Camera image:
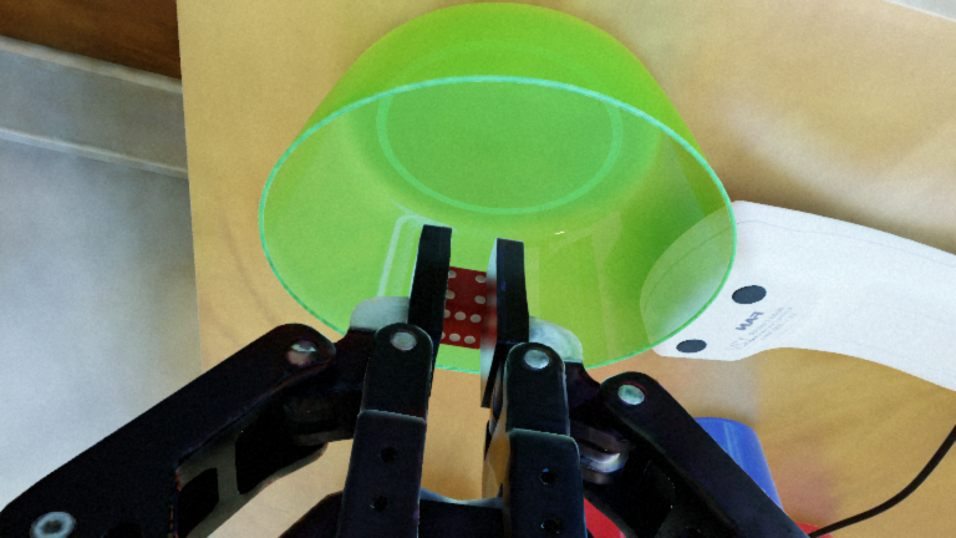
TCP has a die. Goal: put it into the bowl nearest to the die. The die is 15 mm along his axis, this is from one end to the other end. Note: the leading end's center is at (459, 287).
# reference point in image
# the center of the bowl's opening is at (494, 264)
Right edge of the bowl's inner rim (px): (725, 281)
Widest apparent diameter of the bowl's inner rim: 468 px
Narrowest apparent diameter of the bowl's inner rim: 289 px
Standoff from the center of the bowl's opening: 3.3 mm
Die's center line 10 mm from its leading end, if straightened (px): (456, 320)
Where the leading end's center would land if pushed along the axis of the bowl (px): (460, 277)
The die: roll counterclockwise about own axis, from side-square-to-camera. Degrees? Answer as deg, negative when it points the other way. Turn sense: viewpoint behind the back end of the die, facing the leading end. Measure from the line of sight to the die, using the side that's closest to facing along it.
-8
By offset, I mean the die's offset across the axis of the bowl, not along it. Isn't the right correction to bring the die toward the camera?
Yes
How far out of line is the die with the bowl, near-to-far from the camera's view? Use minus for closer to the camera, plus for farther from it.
+7.0 mm
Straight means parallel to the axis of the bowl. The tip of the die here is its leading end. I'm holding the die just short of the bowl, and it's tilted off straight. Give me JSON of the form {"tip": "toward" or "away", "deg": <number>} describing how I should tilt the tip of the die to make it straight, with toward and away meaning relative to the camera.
{"tip": "toward", "deg": 14}
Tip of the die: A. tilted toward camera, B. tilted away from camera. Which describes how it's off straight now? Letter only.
B
